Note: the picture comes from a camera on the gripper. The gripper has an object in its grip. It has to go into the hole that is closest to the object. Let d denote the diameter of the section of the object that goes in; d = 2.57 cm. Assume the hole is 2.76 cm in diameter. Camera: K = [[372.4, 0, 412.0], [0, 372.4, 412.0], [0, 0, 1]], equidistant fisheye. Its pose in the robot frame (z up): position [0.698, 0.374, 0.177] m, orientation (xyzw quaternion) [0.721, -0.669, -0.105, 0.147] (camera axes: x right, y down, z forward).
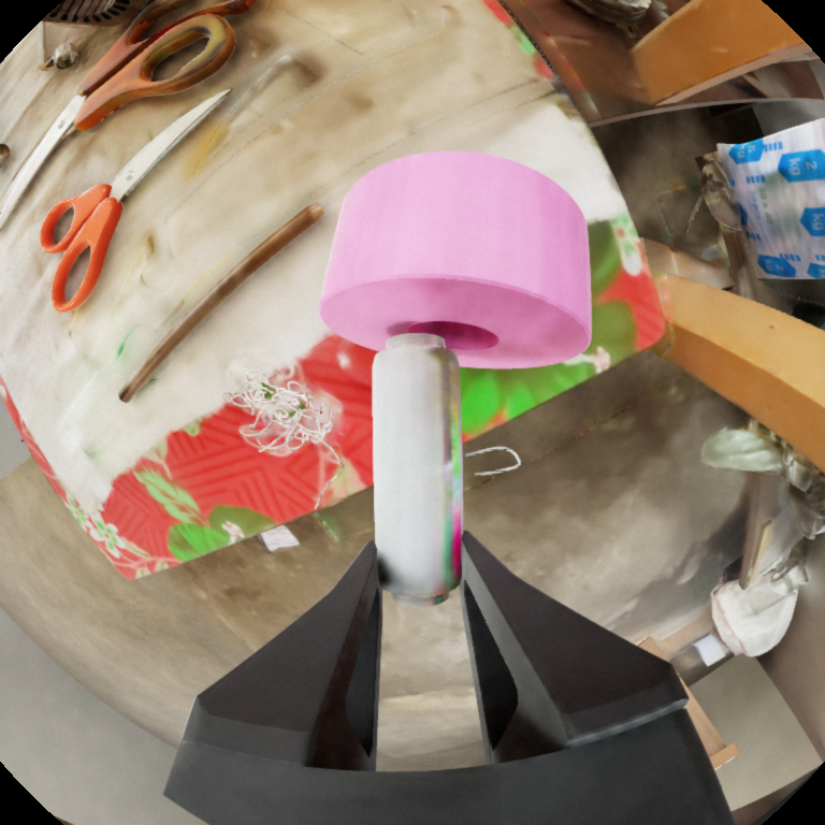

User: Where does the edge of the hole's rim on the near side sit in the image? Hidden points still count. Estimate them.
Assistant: (457, 322)
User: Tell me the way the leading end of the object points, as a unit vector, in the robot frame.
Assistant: [0.89, 0.08, -0.44]
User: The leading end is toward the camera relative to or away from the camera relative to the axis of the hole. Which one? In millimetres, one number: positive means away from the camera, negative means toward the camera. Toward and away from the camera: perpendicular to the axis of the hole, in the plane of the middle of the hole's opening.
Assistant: 0.6
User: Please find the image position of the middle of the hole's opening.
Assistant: (453, 337)
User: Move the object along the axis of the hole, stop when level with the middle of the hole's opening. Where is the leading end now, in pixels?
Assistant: (416, 333)
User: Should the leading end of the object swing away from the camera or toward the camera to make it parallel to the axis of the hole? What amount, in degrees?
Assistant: toward, 0.6 degrees
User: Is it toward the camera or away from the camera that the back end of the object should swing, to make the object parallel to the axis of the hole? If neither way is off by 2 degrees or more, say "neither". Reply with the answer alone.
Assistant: neither
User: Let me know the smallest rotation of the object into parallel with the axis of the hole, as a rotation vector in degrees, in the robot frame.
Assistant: [-4, -1, -7]
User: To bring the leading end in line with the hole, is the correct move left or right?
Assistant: right
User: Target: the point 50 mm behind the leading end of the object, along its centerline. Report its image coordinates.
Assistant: (419, 510)
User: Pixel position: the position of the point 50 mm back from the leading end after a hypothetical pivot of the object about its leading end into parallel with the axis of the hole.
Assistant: (394, 509)
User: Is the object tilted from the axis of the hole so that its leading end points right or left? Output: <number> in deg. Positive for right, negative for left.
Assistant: -8.4
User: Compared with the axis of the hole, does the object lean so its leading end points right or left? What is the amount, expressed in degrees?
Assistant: left, 8.4 degrees
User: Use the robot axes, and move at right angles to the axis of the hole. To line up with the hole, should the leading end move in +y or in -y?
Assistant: -y
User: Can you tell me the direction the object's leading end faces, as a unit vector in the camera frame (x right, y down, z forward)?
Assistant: [-0.02, -1.00, 0.10]
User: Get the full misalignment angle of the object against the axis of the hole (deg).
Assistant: 8.4 degrees
